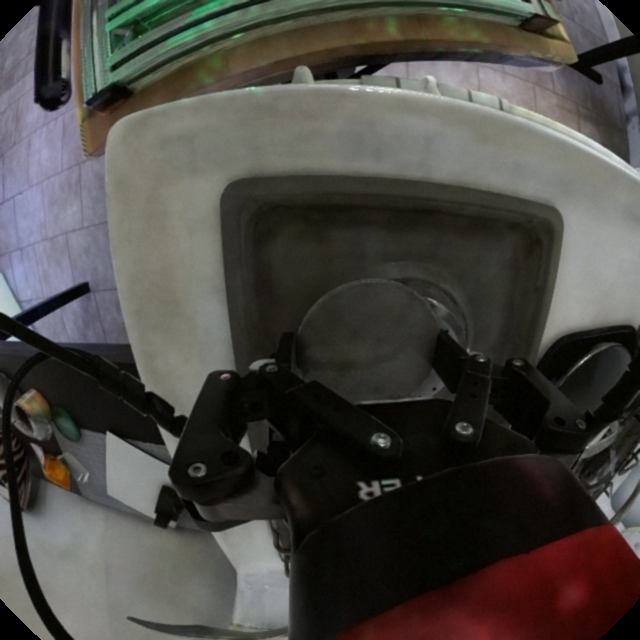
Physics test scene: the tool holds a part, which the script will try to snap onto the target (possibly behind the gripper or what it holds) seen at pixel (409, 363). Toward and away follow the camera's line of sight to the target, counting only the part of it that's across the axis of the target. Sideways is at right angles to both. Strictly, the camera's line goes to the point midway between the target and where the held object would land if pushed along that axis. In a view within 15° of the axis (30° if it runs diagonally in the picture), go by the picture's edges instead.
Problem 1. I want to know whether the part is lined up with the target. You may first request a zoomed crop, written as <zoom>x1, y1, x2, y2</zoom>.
<zoom>240, 180, 550, 490</zoom>
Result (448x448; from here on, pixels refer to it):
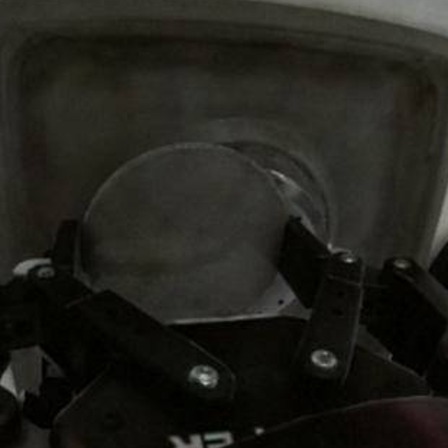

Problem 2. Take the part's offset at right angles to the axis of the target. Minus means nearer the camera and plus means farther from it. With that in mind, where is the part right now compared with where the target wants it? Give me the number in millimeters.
-25.7 mm

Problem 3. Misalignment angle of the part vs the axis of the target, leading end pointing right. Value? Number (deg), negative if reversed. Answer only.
-2

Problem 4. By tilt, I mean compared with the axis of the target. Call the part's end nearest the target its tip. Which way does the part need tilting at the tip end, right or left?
Right
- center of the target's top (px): (245,265)
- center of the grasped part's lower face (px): (187,246)
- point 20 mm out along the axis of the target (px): (259,290)
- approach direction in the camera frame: [0.00, -0.38, 0.93]
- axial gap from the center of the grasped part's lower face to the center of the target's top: 8.9 mm
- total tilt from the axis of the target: 2°
